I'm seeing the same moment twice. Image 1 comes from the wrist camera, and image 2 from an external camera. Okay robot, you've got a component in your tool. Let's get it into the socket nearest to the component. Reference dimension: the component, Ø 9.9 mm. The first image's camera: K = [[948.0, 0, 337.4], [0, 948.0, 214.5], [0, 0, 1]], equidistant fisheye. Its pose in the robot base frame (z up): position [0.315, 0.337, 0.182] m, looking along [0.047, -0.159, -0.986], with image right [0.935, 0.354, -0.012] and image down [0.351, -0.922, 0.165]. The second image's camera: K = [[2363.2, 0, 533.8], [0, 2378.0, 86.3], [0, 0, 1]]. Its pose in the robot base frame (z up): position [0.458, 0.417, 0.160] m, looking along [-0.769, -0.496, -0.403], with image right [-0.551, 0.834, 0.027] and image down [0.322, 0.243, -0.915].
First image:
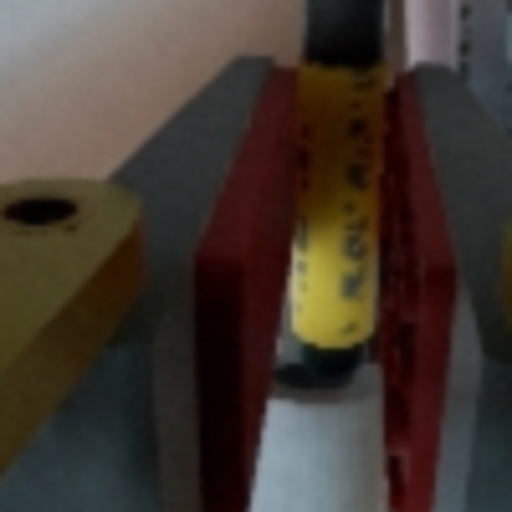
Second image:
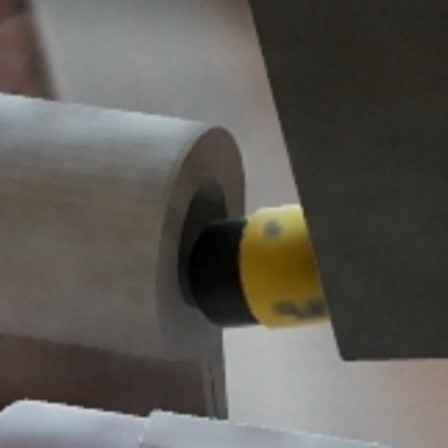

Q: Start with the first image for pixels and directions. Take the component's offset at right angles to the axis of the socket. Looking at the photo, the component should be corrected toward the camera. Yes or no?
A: Yes

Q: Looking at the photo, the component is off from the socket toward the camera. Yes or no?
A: No

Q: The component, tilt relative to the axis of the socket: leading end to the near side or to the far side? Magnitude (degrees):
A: 16.0° to the far side

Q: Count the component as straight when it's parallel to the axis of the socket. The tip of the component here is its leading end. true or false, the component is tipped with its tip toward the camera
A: false
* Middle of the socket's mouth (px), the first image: [312, 376]
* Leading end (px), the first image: [331, 362]
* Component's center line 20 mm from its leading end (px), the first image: [336, 223]
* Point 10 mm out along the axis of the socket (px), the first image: [315, 300]
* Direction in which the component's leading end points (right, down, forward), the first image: [-0.04, 0.90, 0.43]
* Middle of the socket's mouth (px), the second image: [202, 243]
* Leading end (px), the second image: [207, 276]
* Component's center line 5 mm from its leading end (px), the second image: [261, 270]
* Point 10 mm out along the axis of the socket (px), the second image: [315, 260]
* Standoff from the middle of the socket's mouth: 1.3 mm
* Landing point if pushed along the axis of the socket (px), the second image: [193, 274]
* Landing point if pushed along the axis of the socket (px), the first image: [330, 372]
